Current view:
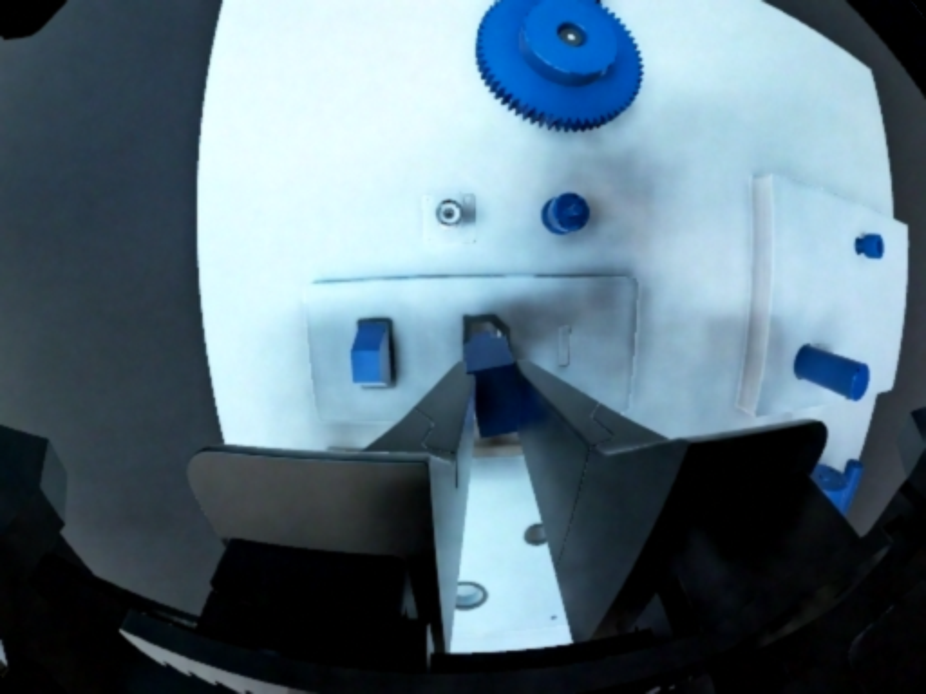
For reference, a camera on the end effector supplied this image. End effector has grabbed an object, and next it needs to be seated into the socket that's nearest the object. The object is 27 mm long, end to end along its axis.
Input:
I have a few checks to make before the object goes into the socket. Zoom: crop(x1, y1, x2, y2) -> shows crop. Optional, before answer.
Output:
crop(400, 250, 590, 440)
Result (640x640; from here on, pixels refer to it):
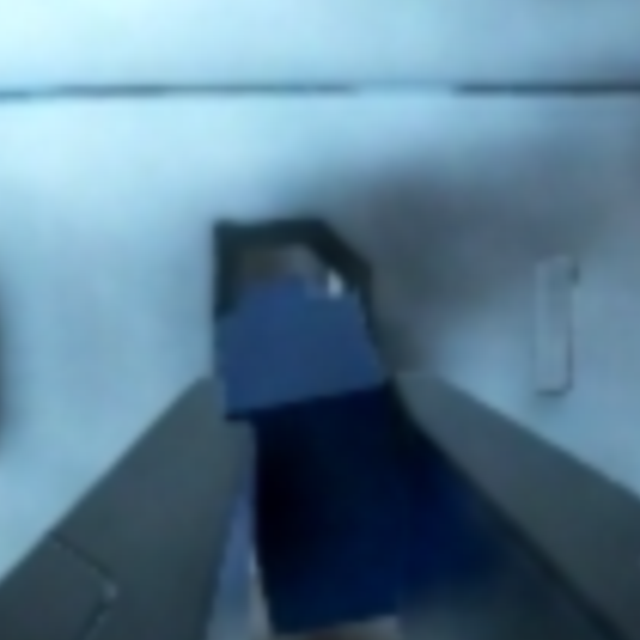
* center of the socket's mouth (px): (292,338)
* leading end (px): (296,357)
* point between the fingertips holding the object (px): (296,434)
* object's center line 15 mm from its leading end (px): (311,439)
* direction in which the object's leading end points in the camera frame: [-0.03, -0.44, 0.90]
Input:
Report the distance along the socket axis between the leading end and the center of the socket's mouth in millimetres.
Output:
Unclear when looking along the axis: about 0 to 11 mm. A side view would help.
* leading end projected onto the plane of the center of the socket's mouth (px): (288,335)
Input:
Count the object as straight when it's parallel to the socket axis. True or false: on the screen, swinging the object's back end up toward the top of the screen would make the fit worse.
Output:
False
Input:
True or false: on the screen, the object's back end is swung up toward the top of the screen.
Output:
False
